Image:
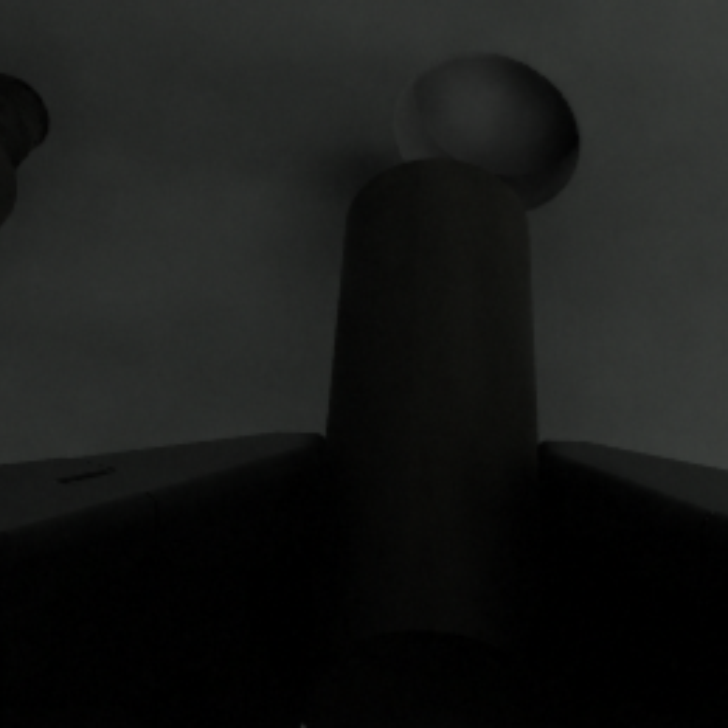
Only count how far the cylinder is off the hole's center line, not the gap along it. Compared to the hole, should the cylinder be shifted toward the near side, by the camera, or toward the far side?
Toward the near side, 3.0 mm.

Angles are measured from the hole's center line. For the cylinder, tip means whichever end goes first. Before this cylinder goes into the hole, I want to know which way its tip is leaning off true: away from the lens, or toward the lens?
Toward the lens

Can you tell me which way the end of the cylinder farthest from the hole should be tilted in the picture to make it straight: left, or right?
Left

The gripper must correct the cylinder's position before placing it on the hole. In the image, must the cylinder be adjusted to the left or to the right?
To the right

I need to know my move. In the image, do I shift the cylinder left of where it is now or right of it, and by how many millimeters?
Right of it, 1.0 mm
